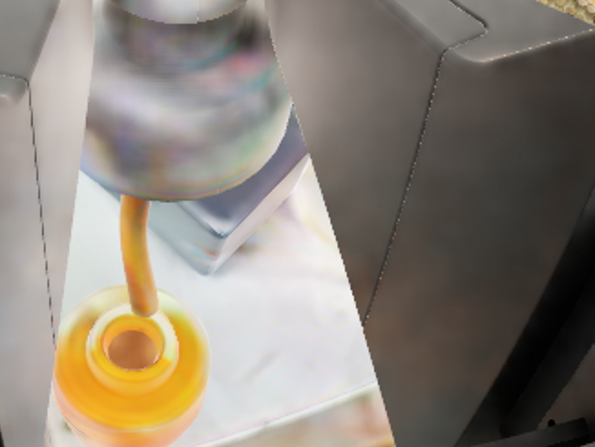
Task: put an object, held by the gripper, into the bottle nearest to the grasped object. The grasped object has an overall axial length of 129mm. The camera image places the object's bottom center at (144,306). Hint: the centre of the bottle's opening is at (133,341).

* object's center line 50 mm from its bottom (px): (151,209)
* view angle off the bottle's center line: 11°
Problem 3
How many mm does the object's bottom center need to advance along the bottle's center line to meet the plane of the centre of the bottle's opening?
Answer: Unclear from nearly end-on: roughly 0 to 10 mm. A side view would help.
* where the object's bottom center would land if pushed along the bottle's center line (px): (143,312)
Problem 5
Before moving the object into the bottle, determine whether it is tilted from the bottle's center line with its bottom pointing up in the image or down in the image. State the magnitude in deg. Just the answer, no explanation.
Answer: down, 8°
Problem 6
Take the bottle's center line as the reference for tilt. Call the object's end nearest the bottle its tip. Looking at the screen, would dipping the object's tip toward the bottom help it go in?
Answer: No
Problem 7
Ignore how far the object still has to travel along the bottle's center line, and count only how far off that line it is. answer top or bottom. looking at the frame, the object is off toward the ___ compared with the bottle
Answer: top
